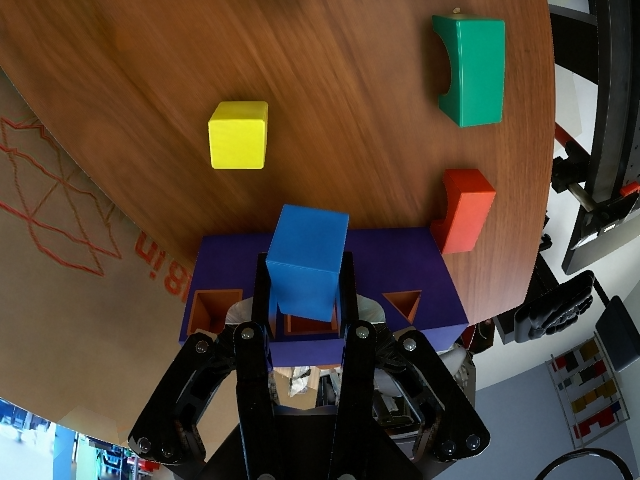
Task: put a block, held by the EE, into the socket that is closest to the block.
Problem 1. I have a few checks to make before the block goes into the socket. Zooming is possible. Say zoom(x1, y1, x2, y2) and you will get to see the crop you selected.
zoom(220, 160, 430, 370)
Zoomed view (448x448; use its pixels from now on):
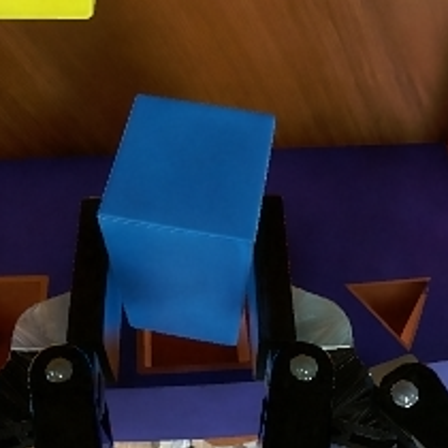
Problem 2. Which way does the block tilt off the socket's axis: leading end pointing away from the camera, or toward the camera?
Away
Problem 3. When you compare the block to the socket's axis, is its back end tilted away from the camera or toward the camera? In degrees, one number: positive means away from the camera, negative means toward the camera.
-12
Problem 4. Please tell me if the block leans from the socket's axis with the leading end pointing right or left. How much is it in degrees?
0°
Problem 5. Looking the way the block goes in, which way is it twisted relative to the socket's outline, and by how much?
Clockwise, 15°
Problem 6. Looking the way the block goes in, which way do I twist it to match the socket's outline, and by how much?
Counterclockwise, 15°
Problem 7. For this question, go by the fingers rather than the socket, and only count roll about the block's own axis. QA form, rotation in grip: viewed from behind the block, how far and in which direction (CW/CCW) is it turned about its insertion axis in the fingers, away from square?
12° CW
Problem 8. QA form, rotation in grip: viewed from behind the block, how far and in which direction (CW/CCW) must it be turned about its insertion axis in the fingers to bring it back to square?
12° CCW
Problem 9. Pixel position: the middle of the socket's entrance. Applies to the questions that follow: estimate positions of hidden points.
[194, 318]
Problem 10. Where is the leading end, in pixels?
[193, 286]
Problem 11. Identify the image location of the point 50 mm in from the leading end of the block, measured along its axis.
[190, 190]
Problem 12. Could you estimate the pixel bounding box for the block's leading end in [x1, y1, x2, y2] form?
[129, 230, 254, 348]
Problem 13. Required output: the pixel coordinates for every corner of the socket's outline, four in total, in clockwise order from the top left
[143, 278], [239, 273], [250, 361], [144, 367]
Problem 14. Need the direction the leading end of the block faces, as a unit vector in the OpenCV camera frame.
[-0.01, 0.55, 0.84]
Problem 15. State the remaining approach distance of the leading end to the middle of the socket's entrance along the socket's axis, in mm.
16 mm
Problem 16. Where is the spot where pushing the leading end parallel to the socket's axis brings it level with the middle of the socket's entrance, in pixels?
[194, 316]
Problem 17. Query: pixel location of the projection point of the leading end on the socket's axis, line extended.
[194, 288]
